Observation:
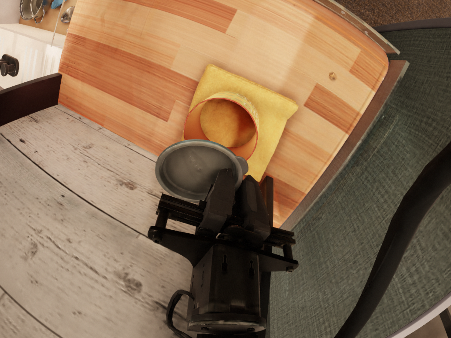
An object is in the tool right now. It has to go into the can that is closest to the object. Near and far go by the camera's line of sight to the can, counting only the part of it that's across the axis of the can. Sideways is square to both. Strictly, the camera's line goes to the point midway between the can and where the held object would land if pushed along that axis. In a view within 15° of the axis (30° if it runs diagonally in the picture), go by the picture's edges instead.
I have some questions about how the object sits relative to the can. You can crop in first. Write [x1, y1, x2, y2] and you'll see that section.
[120, 30, 320, 230]
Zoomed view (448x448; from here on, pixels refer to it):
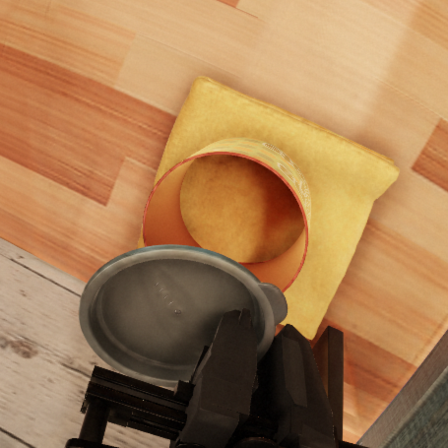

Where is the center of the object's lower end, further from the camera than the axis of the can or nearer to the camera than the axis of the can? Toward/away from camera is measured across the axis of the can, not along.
further

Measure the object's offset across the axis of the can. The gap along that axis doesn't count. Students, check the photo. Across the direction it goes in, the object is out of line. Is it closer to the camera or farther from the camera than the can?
Farther

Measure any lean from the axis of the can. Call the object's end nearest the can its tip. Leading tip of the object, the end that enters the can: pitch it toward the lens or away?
Away

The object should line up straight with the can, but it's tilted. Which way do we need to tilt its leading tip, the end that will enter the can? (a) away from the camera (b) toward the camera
a

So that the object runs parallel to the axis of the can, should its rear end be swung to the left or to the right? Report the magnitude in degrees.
17.5 degrees left

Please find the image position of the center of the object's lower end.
(177,314)

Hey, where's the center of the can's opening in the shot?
(223,236)

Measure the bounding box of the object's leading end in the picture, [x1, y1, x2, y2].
[96, 248, 259, 366]

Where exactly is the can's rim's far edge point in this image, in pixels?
(185,298)

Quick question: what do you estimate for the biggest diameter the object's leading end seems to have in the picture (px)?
163

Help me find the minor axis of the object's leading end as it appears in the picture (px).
117

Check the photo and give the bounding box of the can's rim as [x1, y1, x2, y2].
[145, 154, 305, 309]

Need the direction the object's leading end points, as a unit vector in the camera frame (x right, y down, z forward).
[-0.02, -0.70, 0.72]

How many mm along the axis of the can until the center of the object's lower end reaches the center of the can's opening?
28.7 mm

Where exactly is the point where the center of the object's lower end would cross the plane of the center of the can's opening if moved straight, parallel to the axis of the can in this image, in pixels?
(196,281)

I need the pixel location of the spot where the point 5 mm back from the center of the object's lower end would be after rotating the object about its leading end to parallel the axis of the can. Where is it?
(173,320)
